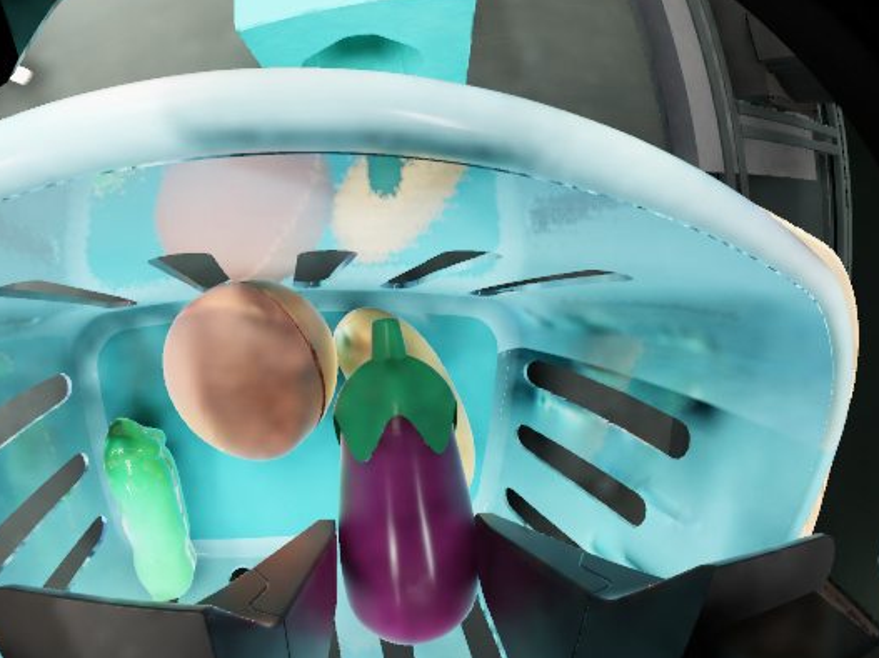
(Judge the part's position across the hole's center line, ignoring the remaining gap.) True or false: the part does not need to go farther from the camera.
False
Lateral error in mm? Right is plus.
-2 mm
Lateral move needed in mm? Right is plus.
2 mm
